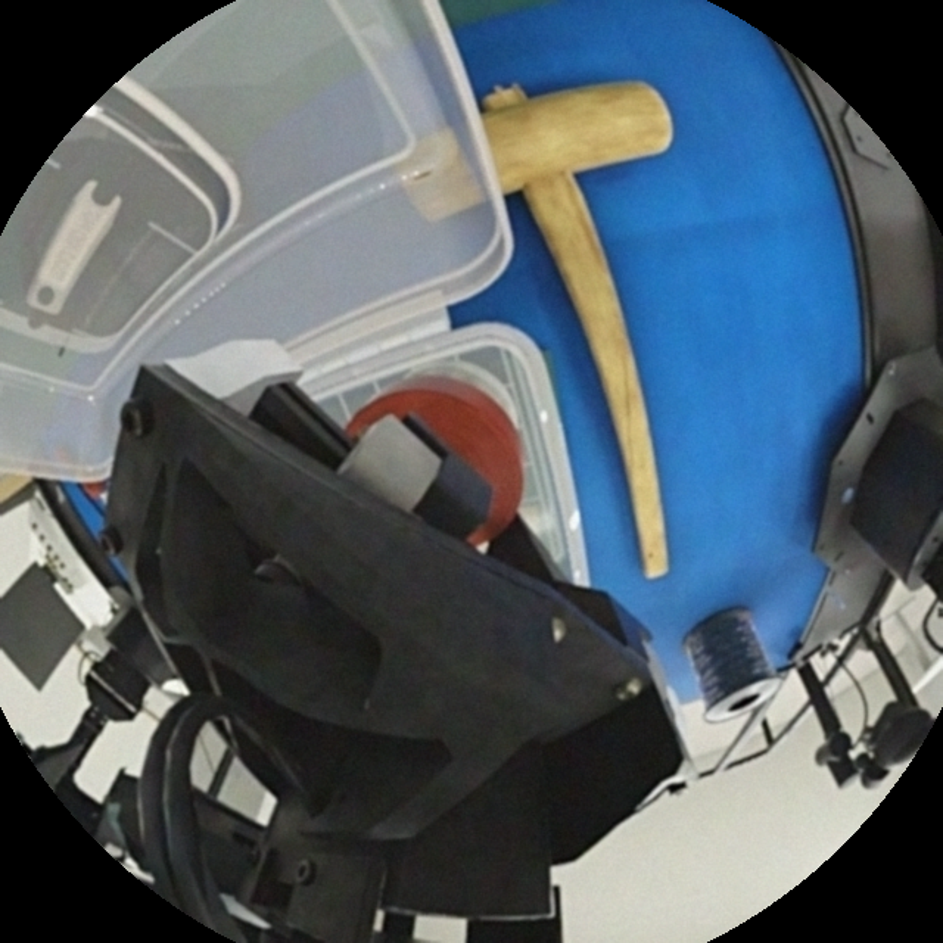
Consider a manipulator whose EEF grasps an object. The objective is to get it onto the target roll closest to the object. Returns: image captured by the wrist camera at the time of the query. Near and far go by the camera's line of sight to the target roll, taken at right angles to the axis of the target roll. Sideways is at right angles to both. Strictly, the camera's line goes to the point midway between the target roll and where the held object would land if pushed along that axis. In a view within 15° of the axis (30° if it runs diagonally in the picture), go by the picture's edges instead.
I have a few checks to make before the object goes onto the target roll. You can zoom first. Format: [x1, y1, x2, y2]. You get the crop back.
[310, 230, 670, 590]
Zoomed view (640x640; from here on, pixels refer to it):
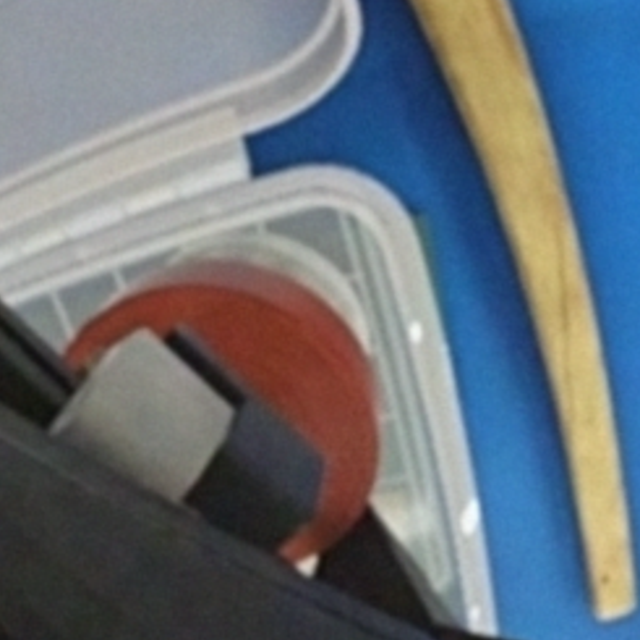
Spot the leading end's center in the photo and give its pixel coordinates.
(223, 408)
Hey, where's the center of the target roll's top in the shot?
(241, 369)
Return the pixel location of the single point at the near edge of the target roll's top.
(289, 253)
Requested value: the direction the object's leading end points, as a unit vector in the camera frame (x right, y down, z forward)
[0.13, -0.52, 0.84]
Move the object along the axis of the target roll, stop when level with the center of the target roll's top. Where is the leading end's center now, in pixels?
(247, 350)
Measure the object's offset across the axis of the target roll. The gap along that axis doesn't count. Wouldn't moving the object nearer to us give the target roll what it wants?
No
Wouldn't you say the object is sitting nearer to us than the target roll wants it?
Yes
